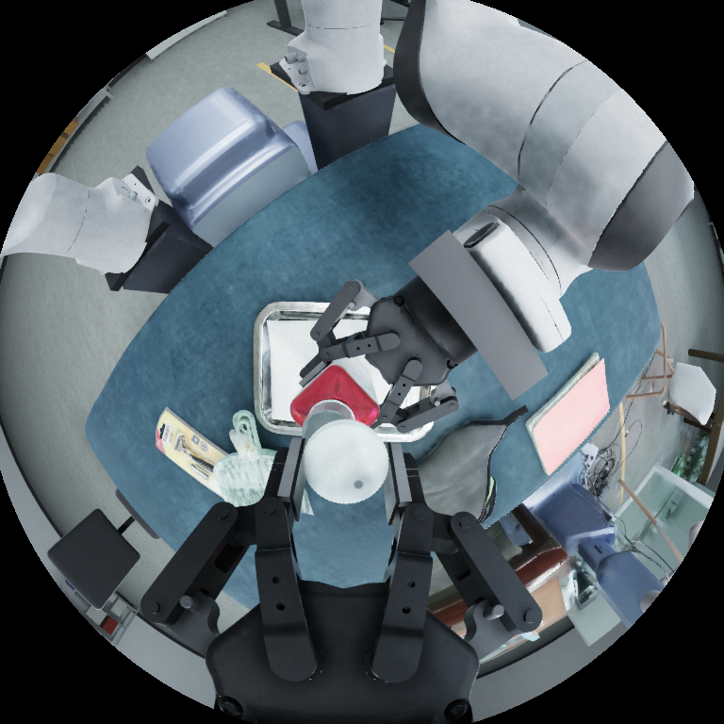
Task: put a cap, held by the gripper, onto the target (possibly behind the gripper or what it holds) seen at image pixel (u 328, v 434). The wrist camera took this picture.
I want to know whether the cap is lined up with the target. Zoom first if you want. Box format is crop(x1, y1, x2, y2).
crop(250, 380, 420, 550)
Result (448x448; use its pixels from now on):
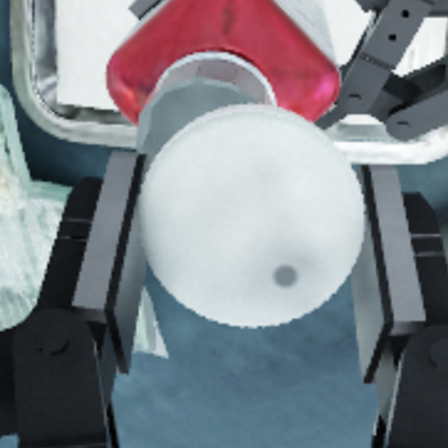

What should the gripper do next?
Tilt the cap's back end 19 degrees away from the viewer, pivoting on its leading end. Shift the cap 12.0 mm to the left and 3.8 mm away from the viewer. Then guide it straight on.
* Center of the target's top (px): (205, 145)
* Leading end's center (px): (252, 204)
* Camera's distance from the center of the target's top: 17.0 cm
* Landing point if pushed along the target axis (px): (256, 139)
